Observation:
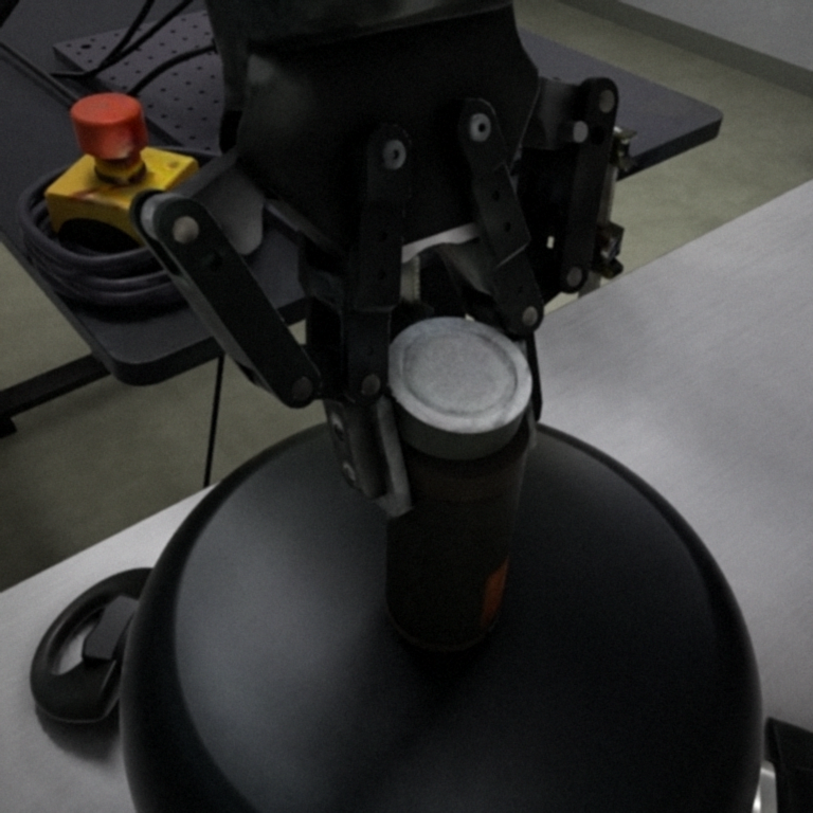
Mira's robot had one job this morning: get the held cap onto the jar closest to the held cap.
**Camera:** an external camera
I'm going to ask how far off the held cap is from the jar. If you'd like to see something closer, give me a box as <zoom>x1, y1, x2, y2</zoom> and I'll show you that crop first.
<zoom>300, 200, 610, 510</zoom>
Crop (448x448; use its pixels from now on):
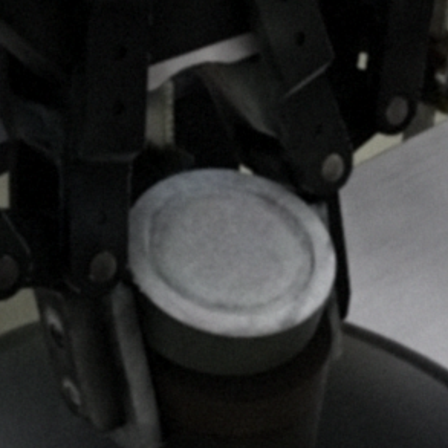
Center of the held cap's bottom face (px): x=218, y=289
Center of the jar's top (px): x=230, y=325
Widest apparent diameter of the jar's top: 205 px
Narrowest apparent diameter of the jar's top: 141 px
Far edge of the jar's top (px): x=235, y=258
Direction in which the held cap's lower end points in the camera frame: [-0.13, 0.61, 0.78]
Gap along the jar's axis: 6.5 mm
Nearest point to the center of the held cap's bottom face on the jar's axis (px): x=232, y=301
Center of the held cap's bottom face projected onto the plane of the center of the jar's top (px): x=216, y=313
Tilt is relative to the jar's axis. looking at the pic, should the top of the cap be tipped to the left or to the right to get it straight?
left
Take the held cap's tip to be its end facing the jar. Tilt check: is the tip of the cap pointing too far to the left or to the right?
left
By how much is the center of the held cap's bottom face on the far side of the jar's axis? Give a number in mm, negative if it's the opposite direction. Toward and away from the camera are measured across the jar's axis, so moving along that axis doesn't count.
3.0
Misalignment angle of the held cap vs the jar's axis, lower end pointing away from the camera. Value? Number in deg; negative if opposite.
9
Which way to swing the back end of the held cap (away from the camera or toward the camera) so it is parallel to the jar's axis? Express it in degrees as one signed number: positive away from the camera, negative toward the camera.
9
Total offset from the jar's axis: 4.2 mm
